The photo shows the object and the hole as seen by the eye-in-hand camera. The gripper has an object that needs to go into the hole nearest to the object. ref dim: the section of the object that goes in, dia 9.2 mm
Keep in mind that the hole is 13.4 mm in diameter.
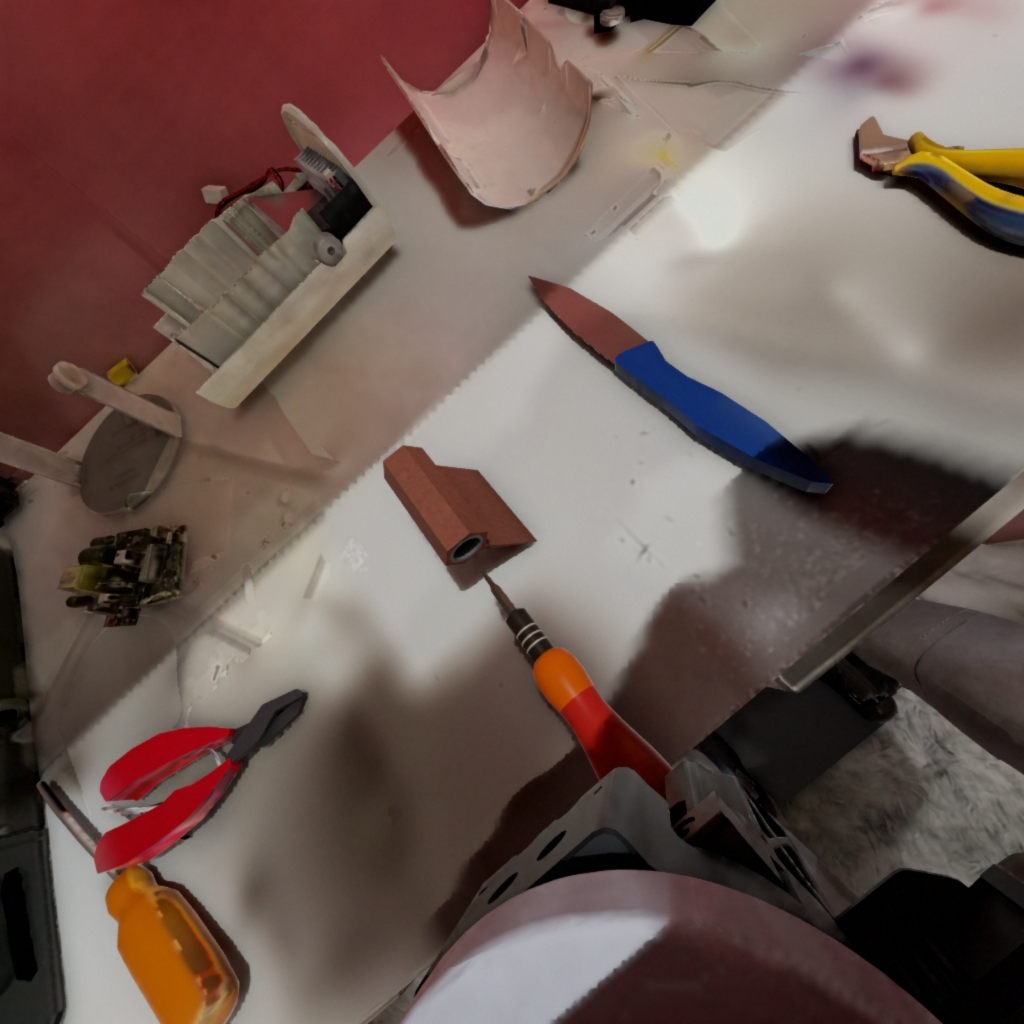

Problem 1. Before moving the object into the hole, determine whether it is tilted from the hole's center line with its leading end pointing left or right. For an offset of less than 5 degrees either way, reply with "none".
none

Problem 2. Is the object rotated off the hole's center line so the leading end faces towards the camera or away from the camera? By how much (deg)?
away, 5.1 degrees

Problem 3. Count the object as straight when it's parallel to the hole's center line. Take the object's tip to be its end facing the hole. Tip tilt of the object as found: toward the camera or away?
As found, the tip is tilted 5.1° away from the camera.
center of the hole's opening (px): x=467, y=549
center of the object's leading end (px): x=483, y=572
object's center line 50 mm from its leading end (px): x=559, y=675
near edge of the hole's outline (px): x=462, y=543
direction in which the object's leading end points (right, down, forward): [-0.56, -0.65, 0.51]
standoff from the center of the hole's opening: 12.9 mm
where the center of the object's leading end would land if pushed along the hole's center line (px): x=466, y=549
